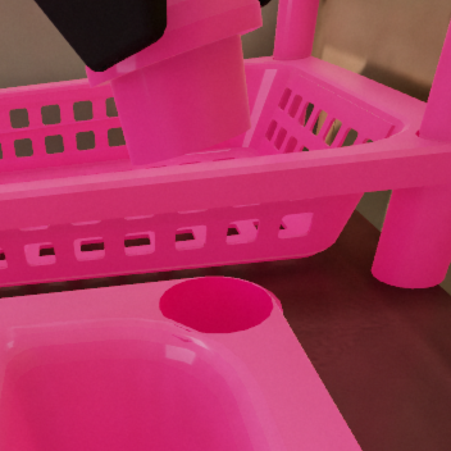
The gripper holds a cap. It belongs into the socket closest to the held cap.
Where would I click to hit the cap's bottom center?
(189, 145)
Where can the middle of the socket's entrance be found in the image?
(214, 303)
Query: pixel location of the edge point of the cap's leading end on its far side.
(193, 138)
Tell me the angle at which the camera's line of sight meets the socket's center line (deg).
59.9
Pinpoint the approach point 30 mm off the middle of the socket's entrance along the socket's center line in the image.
(223, 154)
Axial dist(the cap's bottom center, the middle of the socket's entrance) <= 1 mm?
No
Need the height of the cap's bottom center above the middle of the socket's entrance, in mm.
30.8
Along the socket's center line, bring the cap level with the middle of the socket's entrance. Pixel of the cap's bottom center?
(186, 294)
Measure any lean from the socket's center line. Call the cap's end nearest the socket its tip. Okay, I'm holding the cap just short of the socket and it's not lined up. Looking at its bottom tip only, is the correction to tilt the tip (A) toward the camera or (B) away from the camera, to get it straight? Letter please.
B
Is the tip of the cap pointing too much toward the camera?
Yes
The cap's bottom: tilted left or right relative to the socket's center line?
Right
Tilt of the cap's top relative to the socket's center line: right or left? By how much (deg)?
13.1° left
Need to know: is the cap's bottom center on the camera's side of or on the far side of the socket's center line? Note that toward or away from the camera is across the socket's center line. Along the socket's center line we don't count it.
Far side
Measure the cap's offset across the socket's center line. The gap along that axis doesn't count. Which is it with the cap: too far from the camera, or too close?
Too far from the camera, 3.9 mm.
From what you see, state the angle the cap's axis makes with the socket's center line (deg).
15.6
